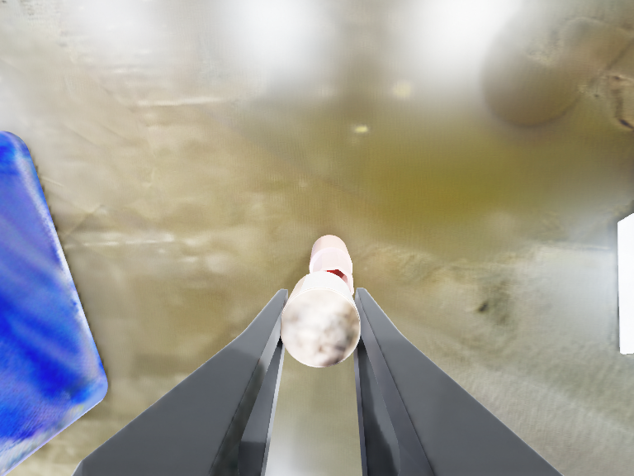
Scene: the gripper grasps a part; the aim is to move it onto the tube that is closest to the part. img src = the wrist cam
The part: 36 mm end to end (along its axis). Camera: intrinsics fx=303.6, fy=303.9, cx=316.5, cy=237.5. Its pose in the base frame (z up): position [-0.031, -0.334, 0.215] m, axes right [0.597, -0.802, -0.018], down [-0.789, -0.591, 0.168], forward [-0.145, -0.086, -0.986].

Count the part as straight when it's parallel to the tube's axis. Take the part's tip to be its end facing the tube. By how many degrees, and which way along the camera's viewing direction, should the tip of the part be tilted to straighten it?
8° toward the camera
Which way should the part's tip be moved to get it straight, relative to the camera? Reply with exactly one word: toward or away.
toward
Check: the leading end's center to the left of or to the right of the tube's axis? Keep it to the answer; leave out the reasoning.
left
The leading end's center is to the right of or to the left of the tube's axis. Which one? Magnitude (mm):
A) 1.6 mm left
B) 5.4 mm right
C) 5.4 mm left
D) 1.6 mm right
C
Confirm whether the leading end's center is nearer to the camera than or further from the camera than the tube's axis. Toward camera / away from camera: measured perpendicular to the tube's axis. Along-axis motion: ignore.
further
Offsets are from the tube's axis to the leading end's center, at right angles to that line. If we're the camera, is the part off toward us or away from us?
away from us
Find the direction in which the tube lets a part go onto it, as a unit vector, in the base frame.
[0.00, 0.00, -1.00]
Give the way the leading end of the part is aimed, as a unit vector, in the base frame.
[-0.10, -0.09, -0.99]
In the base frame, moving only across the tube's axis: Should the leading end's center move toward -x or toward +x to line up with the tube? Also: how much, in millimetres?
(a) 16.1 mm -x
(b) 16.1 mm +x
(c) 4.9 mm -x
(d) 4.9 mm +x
d
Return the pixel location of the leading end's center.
[321, 300]
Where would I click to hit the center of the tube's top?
[332, 286]
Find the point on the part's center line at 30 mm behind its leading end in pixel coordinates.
[320, 322]
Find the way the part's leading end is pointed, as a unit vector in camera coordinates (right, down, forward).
[0.03, -0.03, 1.00]
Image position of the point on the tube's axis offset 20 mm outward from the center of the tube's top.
[334, 302]
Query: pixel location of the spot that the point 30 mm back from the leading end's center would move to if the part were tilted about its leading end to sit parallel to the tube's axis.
[321, 334]
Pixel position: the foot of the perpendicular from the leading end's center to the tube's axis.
[333, 296]
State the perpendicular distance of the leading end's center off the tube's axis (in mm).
5.7 mm
